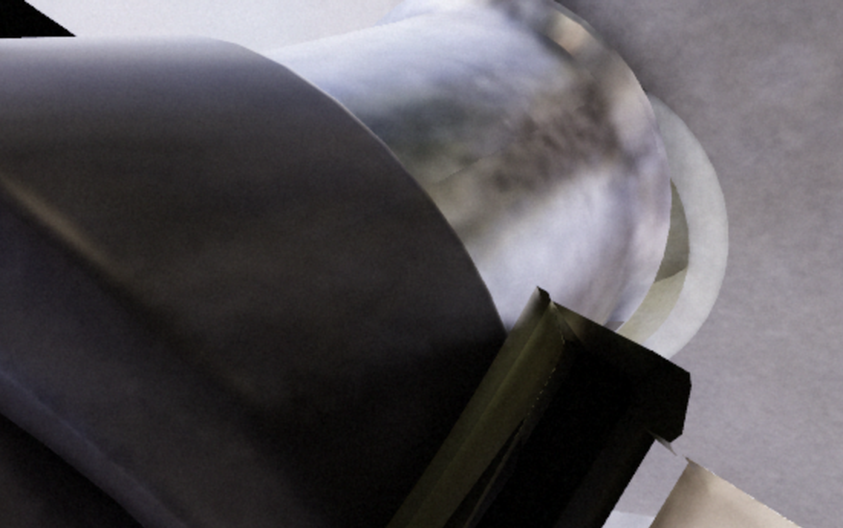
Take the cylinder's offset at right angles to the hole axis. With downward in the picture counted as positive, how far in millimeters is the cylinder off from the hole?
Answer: -8.9 mm

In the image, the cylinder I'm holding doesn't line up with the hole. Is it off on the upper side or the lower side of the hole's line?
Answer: upper

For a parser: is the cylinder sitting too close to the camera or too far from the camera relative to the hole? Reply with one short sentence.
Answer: It is too close to the camera.

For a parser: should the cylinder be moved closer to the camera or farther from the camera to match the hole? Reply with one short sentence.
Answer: It should be moved farther from the camera.

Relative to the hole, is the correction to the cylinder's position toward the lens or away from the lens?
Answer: Away from the lens
